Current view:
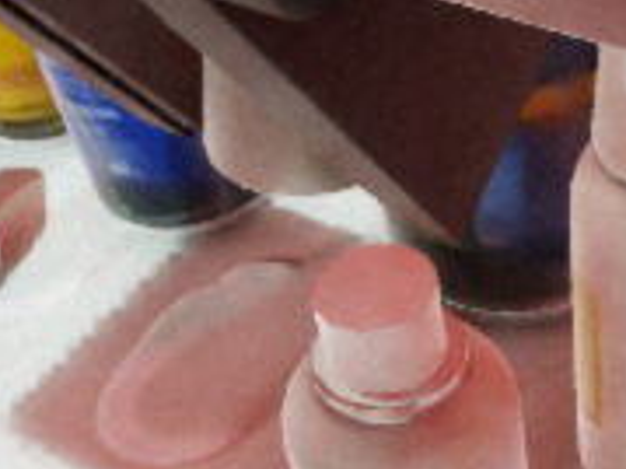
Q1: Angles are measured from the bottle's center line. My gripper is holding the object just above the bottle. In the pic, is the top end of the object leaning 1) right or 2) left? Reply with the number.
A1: 1

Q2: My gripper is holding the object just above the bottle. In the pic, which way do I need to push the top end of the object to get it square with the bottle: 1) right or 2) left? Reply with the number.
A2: 2

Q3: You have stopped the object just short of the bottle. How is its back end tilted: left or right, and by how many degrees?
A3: Right, 7°

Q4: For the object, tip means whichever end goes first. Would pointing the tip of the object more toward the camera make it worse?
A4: Yes

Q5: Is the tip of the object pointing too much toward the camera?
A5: Yes

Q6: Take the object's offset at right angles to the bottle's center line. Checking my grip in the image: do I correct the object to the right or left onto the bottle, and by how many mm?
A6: Right, 3 mm

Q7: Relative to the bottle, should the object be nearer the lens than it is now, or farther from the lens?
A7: Farther

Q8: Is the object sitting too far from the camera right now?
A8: No
